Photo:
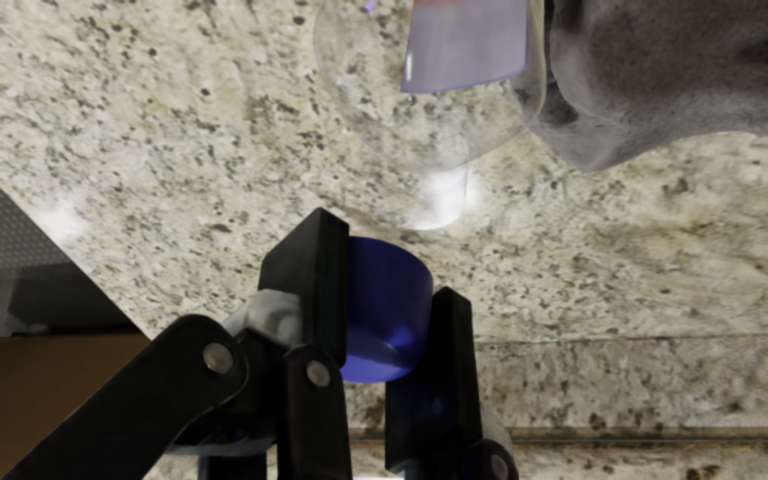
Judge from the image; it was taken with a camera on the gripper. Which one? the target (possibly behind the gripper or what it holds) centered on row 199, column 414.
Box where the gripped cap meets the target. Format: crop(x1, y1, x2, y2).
crop(180, 40, 560, 420)
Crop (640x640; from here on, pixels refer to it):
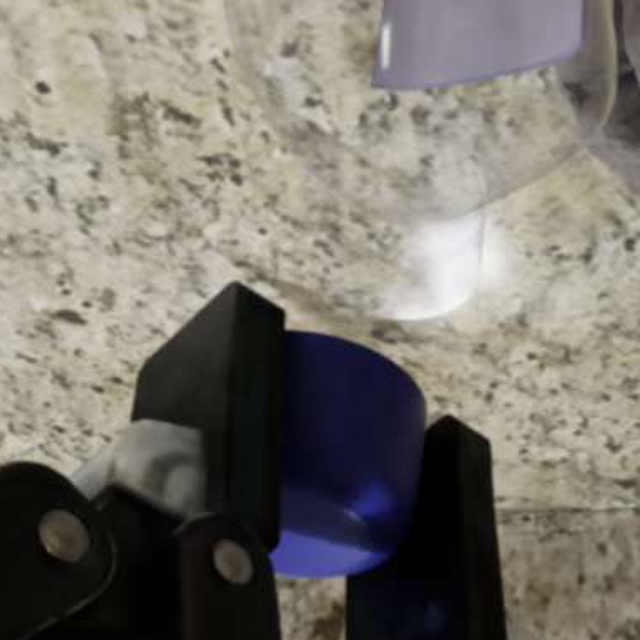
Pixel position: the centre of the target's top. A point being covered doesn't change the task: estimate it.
(394, 268)
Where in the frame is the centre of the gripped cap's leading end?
(309, 399)
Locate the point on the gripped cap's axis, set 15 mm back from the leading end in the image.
(291, 497)
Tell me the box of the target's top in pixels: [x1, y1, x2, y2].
[310, 210, 480, 320]
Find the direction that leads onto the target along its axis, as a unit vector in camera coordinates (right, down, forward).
[0.12, -0.80, 0.59]
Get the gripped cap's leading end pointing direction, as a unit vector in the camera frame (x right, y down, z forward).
[0.14, -0.80, 0.59]
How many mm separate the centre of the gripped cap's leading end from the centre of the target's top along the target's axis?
29.6 mm
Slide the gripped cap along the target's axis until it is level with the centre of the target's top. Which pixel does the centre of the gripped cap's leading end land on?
(338, 230)
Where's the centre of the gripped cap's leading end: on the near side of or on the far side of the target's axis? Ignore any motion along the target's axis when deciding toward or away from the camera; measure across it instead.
near side
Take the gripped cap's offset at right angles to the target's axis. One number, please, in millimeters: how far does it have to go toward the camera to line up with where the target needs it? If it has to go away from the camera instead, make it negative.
-6.6 mm
